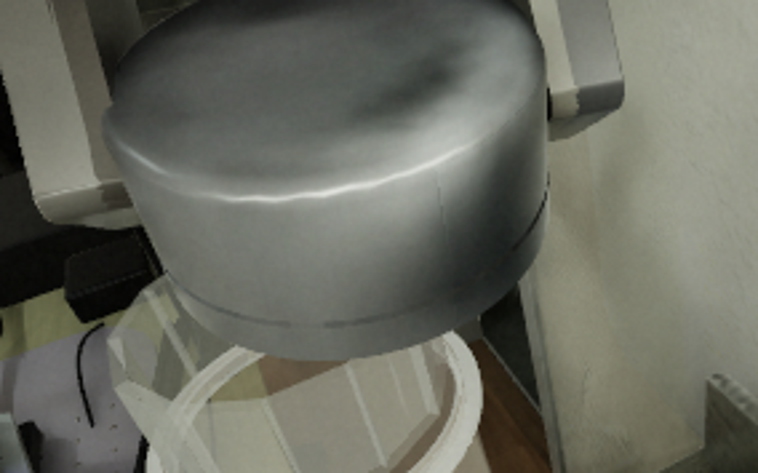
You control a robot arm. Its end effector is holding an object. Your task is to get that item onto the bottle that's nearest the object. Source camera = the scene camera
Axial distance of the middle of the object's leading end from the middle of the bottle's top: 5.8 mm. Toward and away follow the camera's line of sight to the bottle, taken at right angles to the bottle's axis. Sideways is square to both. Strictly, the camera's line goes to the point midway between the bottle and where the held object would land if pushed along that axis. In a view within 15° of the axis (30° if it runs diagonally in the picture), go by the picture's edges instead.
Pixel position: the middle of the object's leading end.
[363, 218]
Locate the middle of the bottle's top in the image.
[267, 300]
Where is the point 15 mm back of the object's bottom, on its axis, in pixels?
[335, 85]
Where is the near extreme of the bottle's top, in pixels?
[291, 397]
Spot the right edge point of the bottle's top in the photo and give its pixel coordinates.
[416, 250]
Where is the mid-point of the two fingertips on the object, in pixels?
[357, 185]
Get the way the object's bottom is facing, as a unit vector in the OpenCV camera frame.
[0.01, 0.67, 0.74]
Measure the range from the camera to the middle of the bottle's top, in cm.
8.3 cm
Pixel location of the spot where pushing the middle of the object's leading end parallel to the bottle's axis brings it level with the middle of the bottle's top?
[378, 265]
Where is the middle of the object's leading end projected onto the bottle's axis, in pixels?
[247, 254]
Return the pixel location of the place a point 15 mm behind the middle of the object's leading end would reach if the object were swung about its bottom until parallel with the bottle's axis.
[319, 75]
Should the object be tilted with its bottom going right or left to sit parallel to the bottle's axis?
Right
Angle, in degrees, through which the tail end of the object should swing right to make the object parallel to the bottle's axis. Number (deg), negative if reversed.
-3
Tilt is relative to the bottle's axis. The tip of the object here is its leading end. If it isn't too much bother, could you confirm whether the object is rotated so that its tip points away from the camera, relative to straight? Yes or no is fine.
Yes
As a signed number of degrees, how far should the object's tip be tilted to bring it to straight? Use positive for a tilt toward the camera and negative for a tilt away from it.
+11°
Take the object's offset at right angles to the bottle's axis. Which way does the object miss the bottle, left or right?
right
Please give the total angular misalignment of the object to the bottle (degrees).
11 degrees
